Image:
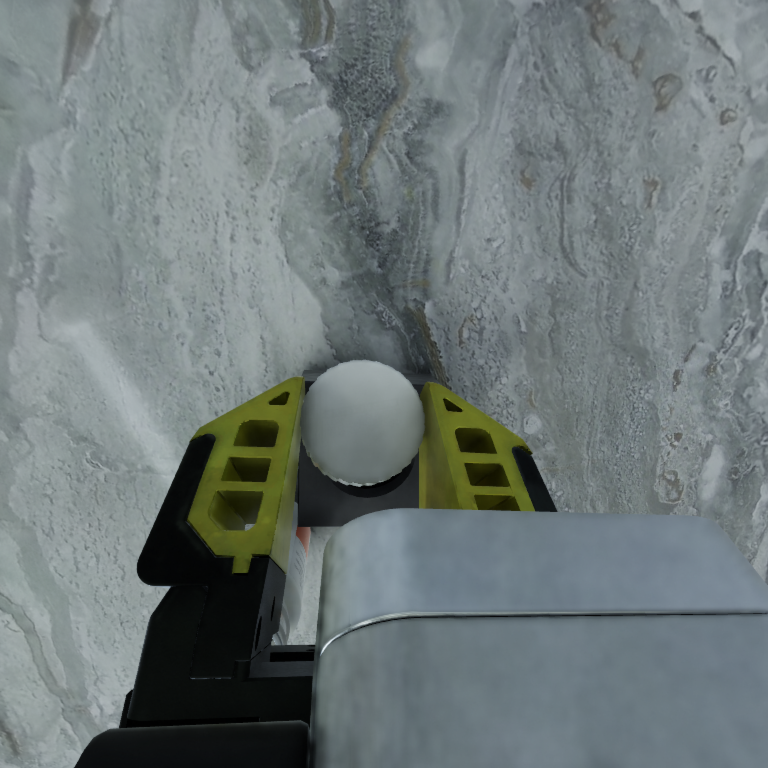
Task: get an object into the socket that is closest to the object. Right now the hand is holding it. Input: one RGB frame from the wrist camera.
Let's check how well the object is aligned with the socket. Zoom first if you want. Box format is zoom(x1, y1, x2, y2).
zoom(160, 240, 470, 550)
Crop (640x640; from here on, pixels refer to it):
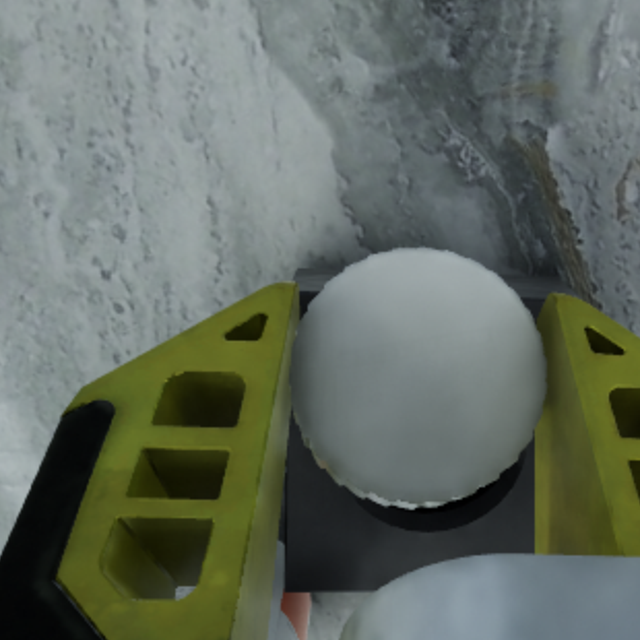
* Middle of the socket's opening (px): (431, 442)
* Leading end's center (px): (413, 385)
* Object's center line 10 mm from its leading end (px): (418, 375)
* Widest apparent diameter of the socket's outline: 195 px
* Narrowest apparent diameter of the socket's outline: 181 px
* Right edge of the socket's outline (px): (527, 426)
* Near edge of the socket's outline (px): (416, 349)
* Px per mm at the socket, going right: 4.6
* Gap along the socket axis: 32.8 mm
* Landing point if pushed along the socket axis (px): (406, 336)
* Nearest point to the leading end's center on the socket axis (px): (443, 511)
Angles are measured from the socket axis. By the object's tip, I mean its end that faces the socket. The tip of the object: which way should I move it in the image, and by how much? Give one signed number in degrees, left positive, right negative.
-6°
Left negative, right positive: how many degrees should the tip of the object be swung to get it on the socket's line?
6°
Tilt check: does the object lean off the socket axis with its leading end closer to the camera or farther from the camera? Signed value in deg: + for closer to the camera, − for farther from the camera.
-27
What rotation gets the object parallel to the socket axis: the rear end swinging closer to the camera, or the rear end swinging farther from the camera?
Farther
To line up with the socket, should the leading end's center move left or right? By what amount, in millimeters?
1.8 mm right
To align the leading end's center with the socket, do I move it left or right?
Right
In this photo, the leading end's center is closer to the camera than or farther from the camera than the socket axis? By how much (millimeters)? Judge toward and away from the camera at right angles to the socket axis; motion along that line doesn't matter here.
24.3 mm closer
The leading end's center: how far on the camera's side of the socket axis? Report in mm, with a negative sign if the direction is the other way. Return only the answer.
24.3
